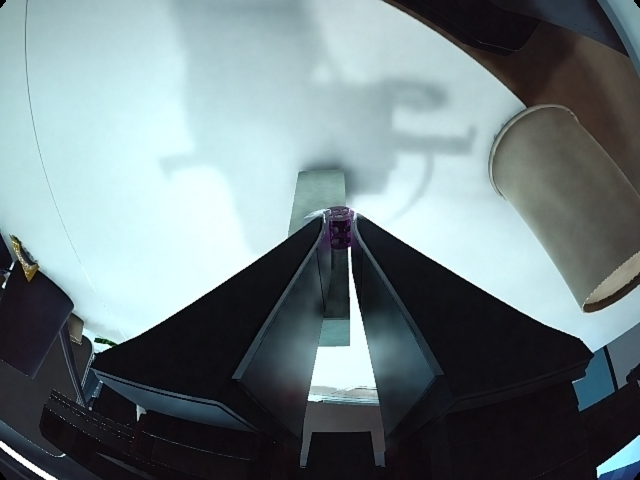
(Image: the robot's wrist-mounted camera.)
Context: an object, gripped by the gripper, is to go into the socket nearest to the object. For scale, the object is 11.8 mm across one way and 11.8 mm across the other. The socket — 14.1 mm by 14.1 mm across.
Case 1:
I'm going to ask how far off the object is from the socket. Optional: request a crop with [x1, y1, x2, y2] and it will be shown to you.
[300, 200, 430, 330]
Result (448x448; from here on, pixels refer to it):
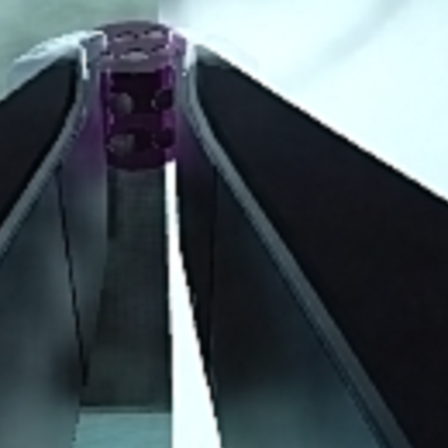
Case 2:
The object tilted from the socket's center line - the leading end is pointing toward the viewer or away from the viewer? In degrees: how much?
Toward, 14°
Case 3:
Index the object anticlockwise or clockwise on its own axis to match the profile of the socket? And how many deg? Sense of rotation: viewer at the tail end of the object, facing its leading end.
Clockwise, 11°
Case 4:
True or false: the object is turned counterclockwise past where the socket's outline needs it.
True
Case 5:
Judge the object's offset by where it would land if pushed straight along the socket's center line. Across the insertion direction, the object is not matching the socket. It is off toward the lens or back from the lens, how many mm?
Back from the lens, 2.1 mm.
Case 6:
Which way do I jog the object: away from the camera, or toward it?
toward
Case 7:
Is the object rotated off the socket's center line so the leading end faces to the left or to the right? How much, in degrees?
Left, 1°
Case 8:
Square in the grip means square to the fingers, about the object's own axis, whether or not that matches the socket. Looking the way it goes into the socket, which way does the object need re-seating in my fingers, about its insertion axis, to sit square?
Clockwise
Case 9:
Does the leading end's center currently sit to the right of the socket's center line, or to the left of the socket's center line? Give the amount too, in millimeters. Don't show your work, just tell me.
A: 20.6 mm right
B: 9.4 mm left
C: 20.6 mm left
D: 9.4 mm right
D
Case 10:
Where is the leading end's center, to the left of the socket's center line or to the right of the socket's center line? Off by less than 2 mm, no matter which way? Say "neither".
Right
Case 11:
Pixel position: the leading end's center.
(135, 140)
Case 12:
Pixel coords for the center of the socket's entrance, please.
(56, 190)
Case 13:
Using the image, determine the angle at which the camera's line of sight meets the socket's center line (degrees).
40°
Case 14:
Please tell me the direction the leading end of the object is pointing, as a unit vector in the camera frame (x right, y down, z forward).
[0.07, 0.84, 0.54]
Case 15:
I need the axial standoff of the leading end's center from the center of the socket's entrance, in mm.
4.9 mm
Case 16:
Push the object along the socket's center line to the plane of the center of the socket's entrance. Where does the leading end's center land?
(137, 168)
